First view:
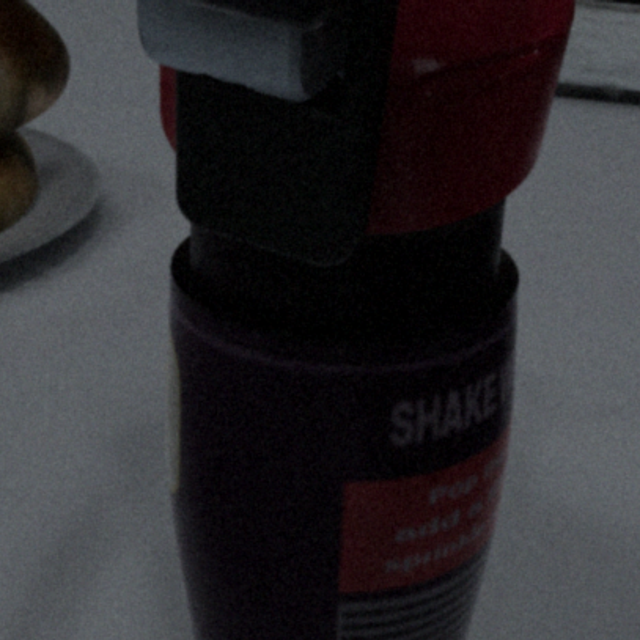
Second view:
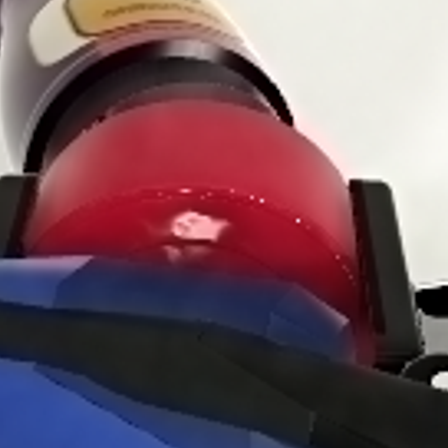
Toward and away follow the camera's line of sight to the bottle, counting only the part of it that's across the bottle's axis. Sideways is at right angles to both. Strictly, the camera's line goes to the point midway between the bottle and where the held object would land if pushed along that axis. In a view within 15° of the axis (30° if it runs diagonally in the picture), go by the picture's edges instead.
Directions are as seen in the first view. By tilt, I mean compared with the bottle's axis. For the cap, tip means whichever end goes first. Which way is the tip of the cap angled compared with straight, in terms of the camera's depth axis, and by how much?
Away from the camera, 18.5°
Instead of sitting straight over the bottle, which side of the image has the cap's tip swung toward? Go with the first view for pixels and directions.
Left
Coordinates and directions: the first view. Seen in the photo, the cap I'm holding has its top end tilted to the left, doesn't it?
No
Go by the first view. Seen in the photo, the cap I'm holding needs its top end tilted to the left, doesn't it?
Yes
